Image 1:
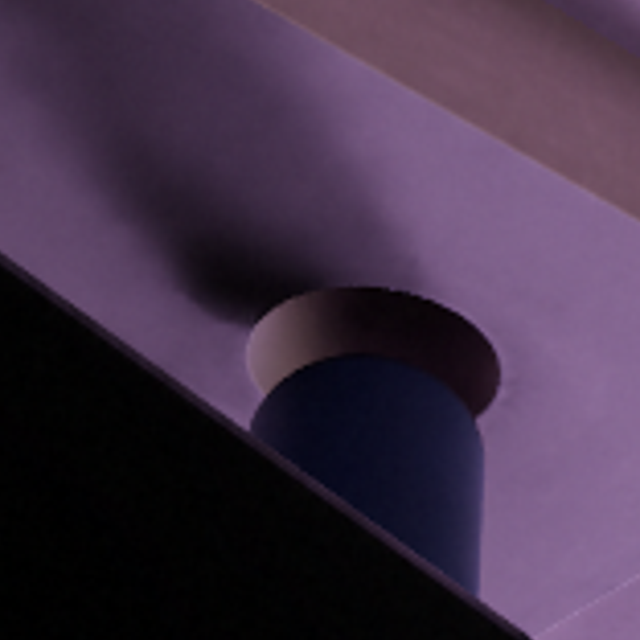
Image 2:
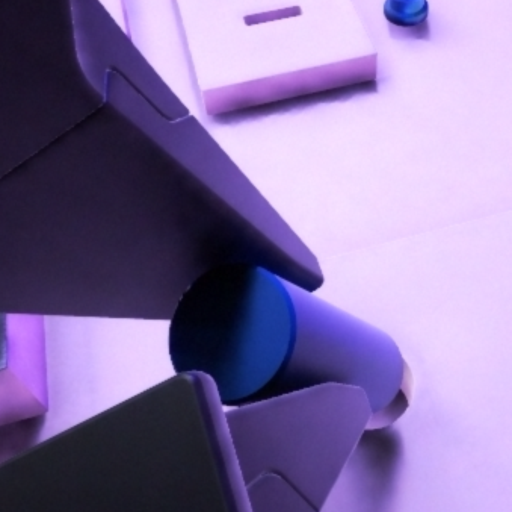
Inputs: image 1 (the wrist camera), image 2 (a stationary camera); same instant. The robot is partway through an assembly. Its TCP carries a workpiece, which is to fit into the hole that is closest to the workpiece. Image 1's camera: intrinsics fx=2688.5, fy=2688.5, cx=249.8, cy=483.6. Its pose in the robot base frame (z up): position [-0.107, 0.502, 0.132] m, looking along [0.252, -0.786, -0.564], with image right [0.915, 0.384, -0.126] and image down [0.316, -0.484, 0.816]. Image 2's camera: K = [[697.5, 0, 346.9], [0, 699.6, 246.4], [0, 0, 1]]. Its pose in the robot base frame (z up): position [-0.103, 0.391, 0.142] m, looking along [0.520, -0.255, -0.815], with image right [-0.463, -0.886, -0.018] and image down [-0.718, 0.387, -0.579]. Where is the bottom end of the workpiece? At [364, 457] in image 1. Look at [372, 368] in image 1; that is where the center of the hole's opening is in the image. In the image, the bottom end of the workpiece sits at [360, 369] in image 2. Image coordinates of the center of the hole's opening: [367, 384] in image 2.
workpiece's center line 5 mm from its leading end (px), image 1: [360, 494]
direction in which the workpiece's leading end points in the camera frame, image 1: [0.10, -0.48, 0.87]
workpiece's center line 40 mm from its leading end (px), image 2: [264, 342]
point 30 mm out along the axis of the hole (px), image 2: [368, 301]
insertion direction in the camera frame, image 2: [0.02, 0.58, 0.81]
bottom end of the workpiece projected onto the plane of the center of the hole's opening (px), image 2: [360, 390]
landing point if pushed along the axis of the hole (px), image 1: [378, 352]
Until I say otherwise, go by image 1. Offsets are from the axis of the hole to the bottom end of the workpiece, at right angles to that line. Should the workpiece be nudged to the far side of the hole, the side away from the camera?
Yes
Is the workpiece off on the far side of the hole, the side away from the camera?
No
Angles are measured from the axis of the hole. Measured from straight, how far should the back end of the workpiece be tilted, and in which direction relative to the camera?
26°, away from the camera
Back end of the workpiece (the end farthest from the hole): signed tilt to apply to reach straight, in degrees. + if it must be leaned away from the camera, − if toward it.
26°
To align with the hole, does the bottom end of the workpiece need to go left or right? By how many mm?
left, 0.2 mm
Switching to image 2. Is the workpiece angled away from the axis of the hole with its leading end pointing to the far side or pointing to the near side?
far side
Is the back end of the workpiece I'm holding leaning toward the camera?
Yes.
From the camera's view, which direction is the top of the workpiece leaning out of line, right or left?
Left
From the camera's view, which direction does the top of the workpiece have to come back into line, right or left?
Right
